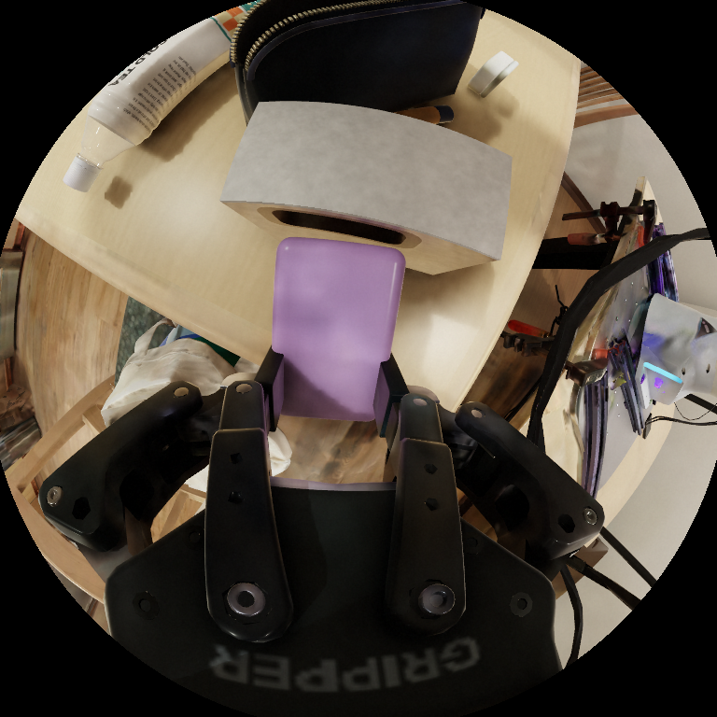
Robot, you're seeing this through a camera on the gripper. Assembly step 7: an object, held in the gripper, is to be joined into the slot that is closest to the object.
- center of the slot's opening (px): [338, 226]
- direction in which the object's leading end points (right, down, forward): [0.13, -0.92, -0.38]
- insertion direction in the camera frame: [0.22, -0.95, -0.23]
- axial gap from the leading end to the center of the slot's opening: 5.8 mm
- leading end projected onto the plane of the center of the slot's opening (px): [346, 228]
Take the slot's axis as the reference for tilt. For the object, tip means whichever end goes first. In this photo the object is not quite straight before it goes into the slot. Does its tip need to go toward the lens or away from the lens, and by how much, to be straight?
Away from the lens, 8°
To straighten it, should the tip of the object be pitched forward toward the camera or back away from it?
The tip should be pitched back away from the camera.
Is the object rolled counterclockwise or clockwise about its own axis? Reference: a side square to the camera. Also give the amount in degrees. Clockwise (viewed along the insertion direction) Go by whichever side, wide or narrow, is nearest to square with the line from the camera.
1 degree clockwise
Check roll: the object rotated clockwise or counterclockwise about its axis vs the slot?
clockwise
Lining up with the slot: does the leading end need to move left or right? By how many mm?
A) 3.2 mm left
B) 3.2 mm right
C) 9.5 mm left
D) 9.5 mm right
A
